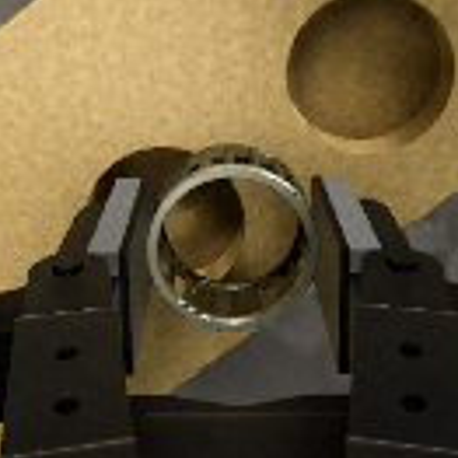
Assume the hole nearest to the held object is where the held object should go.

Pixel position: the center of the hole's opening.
[164, 224]
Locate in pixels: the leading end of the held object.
[231, 219]
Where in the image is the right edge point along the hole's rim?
[245, 231]
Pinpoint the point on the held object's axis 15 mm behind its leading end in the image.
[232, 244]
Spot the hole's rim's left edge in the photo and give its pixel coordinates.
[84, 216]
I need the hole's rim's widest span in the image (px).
161 px
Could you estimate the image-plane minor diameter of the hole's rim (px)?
150 px
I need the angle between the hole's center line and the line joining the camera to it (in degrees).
23°
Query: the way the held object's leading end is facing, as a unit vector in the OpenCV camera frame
[0.02, -0.14, 0.99]
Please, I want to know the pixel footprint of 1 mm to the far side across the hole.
4.3
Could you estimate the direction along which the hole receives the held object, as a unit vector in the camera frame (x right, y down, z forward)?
[0.02, -0.19, 0.98]
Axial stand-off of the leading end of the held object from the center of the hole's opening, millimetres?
1.8 mm
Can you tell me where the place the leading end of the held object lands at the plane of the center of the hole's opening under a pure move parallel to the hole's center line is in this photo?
[231, 215]
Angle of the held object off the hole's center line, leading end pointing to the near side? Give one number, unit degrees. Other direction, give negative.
-3
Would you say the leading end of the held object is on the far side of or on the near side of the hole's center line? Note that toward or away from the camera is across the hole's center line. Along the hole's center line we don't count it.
near side
